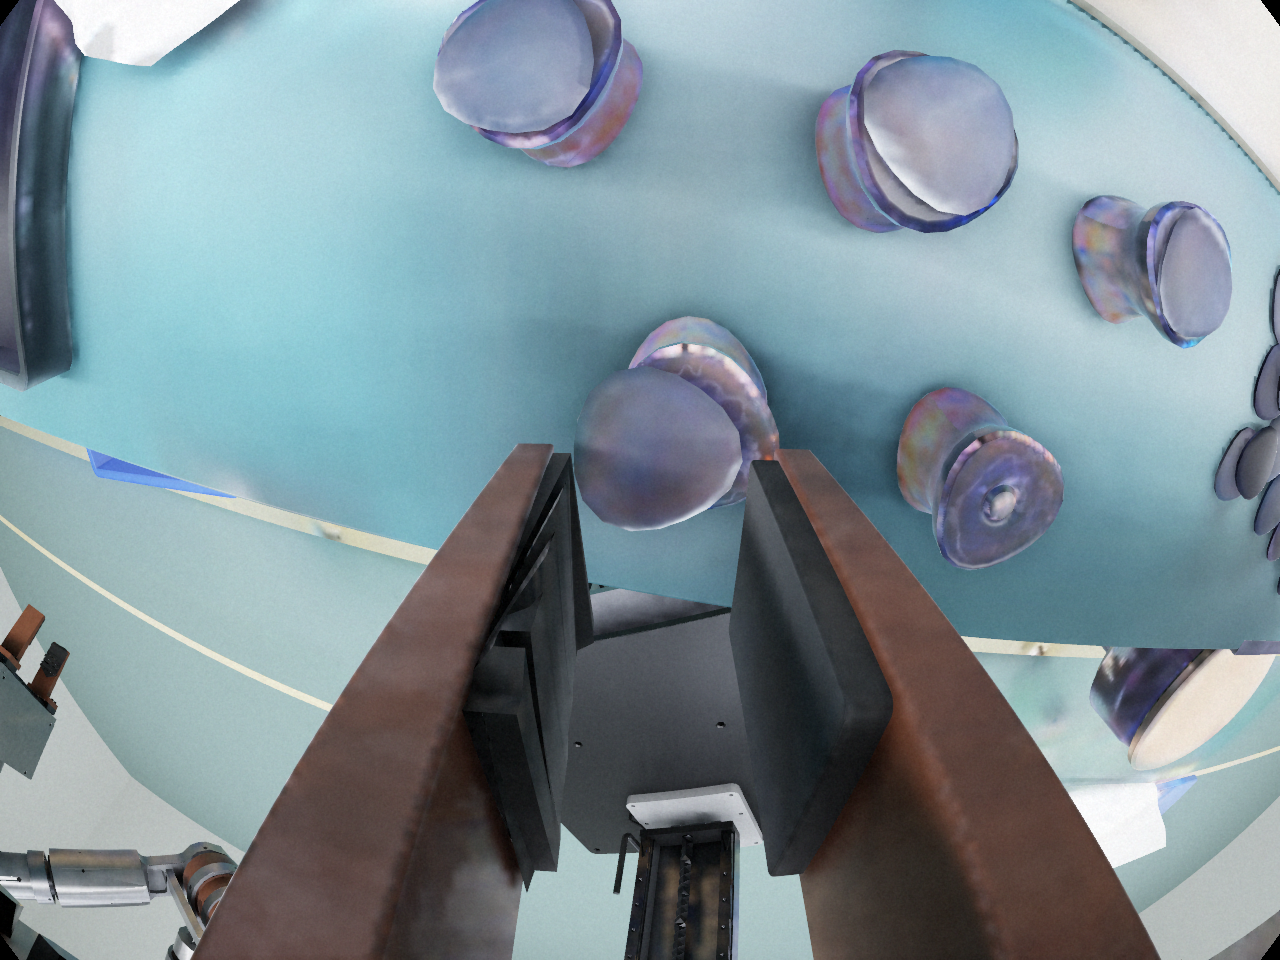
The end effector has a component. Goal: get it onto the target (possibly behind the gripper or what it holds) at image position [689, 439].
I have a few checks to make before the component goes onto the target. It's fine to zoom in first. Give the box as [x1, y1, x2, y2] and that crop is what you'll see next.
[430, 190, 880, 640]
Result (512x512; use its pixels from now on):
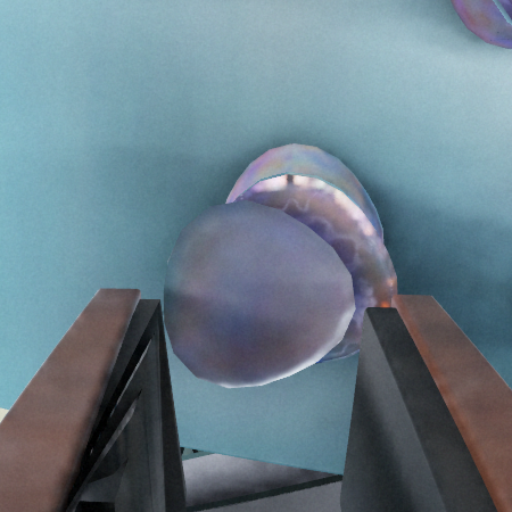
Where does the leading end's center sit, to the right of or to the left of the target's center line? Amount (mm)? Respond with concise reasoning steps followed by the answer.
Leading end at [253, 297], target at [294, 283]
Gap along the axis ≈ 4.9 mm
Pushed straight on, it lands at [257, 279]
Its miss has a component of 37.0 px to the left
Scale that way ≈ 8.97 px/mm
Offset = 37.0 / 8.97 = 4.1 mm
Answer: Left, 4.1 mm
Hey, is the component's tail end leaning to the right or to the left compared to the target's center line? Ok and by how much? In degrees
Right, 5°
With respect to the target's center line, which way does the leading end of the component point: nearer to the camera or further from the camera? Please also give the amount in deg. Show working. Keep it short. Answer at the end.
If it were straight, the component would be seen about 24° from end-on
It's seen about 17° from end-on
Its tail end leans 24 - 17 = 7° nearer to the camera, so its leading end points further from the camera
Answer: Further, 7°
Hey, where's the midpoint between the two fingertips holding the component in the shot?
[262, 410]
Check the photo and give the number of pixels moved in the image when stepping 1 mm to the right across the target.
9.0
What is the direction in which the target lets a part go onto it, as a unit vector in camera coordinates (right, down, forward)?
[0.11, -0.44, 0.89]
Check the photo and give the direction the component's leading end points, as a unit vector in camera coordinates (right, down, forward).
[0.00, -0.33, 0.94]
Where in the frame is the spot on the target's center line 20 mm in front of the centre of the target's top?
[287, 373]
